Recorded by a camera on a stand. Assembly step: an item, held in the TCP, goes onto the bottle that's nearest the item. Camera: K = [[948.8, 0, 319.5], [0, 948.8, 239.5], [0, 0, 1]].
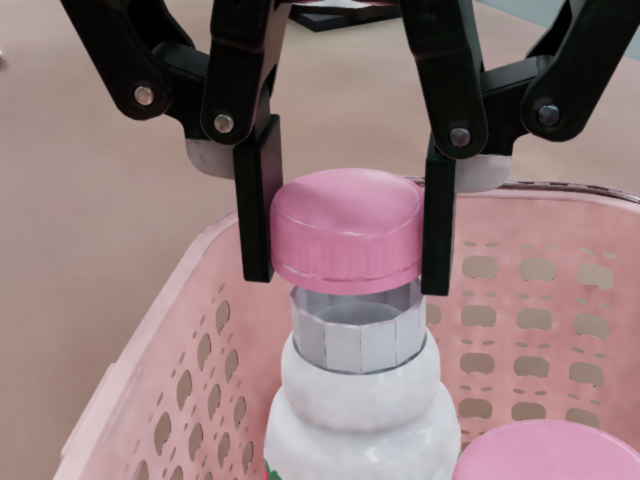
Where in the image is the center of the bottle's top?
(357,290)
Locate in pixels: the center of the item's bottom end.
(350,255)
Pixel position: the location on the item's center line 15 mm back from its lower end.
(349,201)
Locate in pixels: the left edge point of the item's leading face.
(271,256)
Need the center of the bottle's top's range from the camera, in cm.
24.3 cm
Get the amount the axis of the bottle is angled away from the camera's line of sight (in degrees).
59 degrees
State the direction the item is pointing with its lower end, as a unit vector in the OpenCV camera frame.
[0.03, 0.89, 0.45]
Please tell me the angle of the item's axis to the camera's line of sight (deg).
62 degrees
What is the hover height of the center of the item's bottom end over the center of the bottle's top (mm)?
8.7 mm
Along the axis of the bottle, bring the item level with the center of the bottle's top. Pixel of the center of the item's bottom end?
(351,284)
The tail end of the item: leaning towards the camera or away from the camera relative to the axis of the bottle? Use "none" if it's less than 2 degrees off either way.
none
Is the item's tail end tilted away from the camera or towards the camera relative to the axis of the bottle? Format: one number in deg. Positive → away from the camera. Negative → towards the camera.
1
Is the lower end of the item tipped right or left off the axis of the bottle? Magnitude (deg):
0 degrees
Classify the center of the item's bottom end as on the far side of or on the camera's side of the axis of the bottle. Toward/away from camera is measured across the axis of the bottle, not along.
Far side
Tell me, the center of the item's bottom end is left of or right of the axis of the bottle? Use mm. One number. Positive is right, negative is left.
-1.7
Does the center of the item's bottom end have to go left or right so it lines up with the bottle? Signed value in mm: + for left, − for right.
-1.7
